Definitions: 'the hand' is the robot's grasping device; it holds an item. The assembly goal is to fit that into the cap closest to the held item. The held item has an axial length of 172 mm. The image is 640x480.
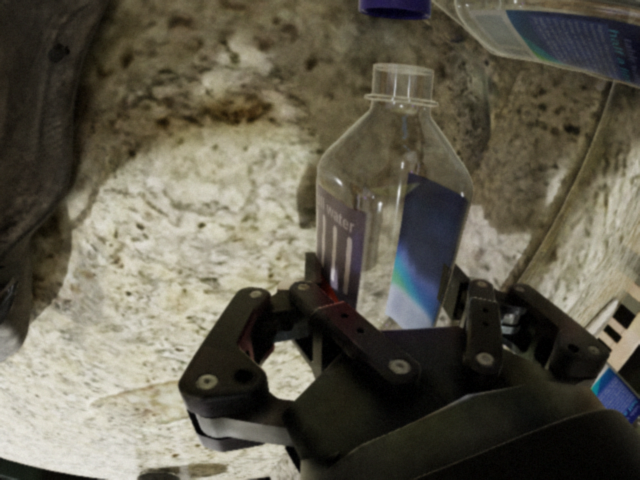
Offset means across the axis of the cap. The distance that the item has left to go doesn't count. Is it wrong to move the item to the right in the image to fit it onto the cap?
Yes
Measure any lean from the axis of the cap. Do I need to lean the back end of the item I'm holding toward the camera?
No.
